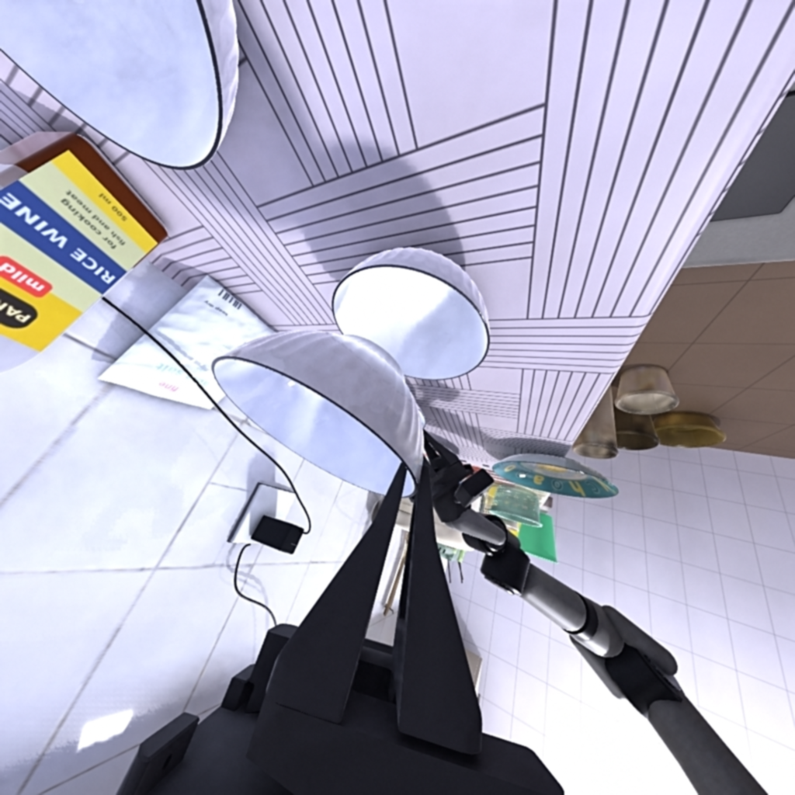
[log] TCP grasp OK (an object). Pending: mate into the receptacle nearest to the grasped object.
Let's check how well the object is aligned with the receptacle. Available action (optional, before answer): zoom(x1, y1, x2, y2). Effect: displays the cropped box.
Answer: zoom(170, 110, 590, 530)
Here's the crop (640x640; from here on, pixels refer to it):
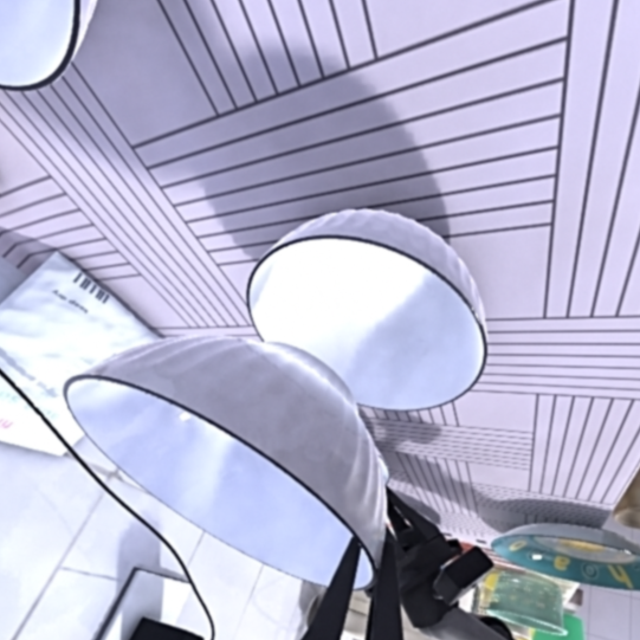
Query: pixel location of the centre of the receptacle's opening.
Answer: [360, 345]
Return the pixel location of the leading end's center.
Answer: [299, 395]
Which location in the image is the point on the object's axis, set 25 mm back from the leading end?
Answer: [267, 439]
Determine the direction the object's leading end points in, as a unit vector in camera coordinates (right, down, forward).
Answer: [0.43, -0.74, 0.52]
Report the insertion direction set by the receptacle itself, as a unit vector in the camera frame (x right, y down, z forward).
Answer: [0.31, -0.87, 0.39]
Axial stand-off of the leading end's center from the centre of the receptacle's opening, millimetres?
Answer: 40.8 mm
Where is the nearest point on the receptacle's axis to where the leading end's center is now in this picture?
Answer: [333, 417]
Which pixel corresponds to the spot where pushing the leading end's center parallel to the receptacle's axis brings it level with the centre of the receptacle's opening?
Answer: [331, 321]
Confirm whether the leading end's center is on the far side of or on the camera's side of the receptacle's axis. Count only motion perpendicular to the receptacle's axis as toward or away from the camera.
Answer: camera's side
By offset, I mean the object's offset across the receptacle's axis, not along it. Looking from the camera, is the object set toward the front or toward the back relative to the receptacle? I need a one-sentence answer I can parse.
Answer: It is set toward the front.
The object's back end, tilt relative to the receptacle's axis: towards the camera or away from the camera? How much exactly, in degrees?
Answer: 7° towards
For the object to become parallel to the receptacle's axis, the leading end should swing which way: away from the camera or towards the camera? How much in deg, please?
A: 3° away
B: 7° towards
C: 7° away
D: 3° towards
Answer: B
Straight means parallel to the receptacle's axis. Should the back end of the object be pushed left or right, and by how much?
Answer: Right, 10°
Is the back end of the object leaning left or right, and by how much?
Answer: Left, 10°
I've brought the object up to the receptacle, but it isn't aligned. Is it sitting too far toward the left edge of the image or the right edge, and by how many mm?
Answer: The left edge, 16.9 mm
